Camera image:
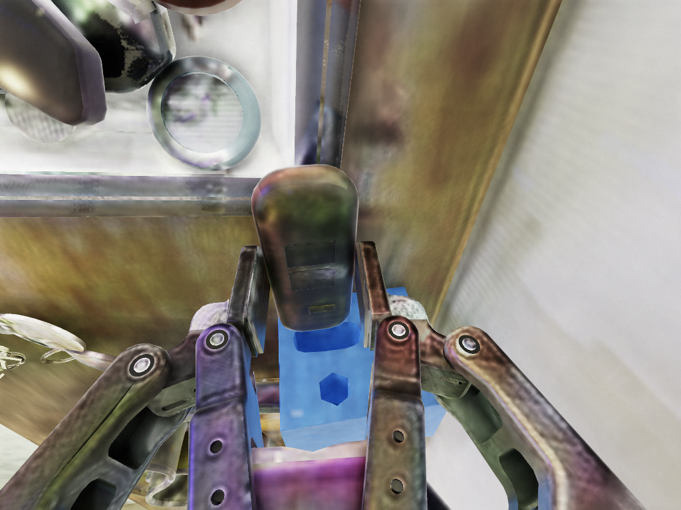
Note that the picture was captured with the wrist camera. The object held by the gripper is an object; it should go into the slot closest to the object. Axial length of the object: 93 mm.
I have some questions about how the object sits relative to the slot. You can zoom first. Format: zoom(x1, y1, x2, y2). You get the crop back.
zoom(120, 100, 530, 510)
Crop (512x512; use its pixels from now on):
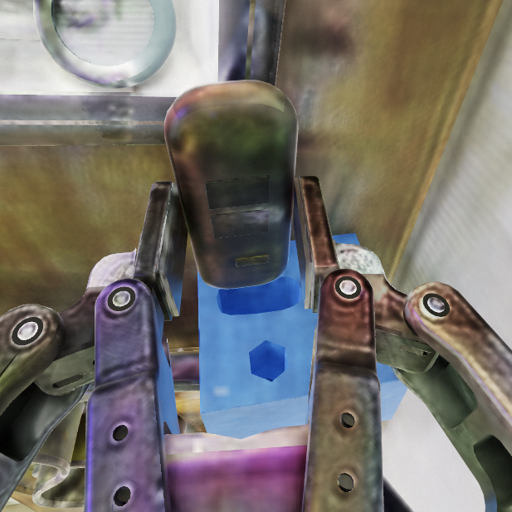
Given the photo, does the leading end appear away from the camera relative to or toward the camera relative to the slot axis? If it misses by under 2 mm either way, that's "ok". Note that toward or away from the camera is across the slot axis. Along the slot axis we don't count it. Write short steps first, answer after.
Leading end at (244, 278), slot at (259, 296)
Gap along the axis ≈ 25.4 mm
Pushed straight in, it lands at (247, 311)
Its miss has a component of 13.8 px toward the camera
Scale that way ≈ 1.87 px/mm
Offset = 13.8 / 1.87 = 7.4 mm
=> Toward
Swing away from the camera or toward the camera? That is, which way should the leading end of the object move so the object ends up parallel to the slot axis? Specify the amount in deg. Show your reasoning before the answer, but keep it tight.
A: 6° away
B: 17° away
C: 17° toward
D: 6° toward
Leading end at (244, 278)
50 mm back along its center line: (237, 201)
If it were straight, that would be at (236, 190)
The difference has a component of 11.0 px toward the camera
At about 2.07 px/mm, that's 11.0 / 2.07 = 5.3 mm
Its back end leans asin(5.3 / 50) = 6° that way, so its leading end points away from the camera
=> D
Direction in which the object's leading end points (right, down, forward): [-0.01, 0.66, 0.75]
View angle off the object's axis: 29°
